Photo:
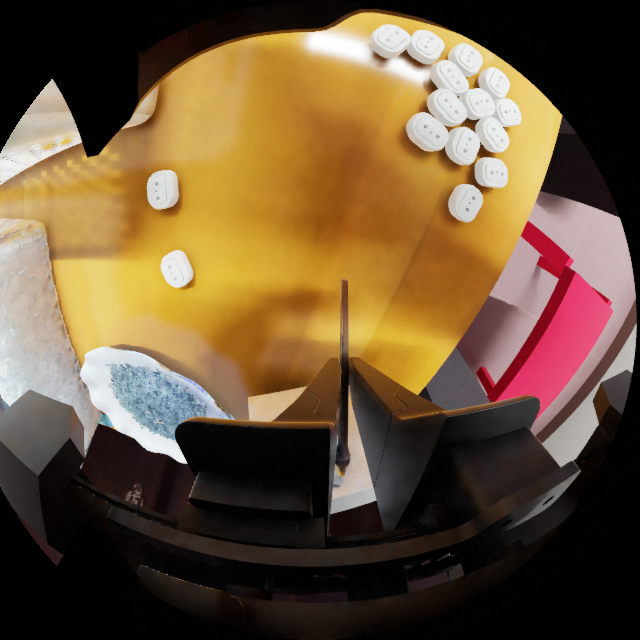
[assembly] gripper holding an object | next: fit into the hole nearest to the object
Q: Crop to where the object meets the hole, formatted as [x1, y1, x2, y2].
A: [300, 420, 400, 520]
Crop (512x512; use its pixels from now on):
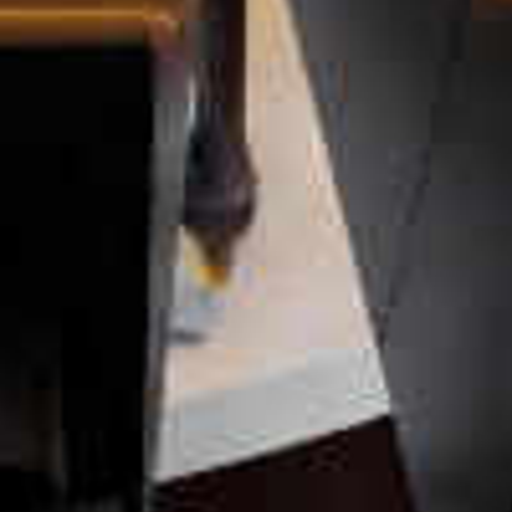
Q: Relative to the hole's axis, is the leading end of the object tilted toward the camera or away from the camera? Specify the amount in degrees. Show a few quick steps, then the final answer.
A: Leading end at (213,276)
30 mm back along its center line: (220,78)
If it were straight, that would be at (220,162)
The difference has a component of 93.2 px away from the camera
At about 8.74 px/mm, that's 93.2 / 8.74 = 10.7 mm
Its tail end leans asin(10.7 / 30) = 21° that way, so its leading end points toward the camera
Answer: toward, 21 deg
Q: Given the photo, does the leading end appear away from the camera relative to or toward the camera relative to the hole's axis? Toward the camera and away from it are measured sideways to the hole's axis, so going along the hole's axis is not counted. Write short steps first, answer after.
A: Leading end at (213,276), hole at (181,309)
Gap along the axis ≈ 2.9 mm
Pushed straight in, it lands at (213,285)
Its miss has a component of 24.4 px away from the camera
Scale that way ≈ 7.74 px/mm
Offset = 24.4 / 7.74 = 3.2 mm
Answer: away
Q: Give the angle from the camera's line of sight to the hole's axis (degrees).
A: 20 deg
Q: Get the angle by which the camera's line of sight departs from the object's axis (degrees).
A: 43 deg
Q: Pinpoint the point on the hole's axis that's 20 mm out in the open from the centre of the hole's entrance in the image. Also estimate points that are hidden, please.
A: (181,243)
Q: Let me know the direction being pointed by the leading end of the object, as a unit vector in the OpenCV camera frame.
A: [0.02, 0.98, 0.21]
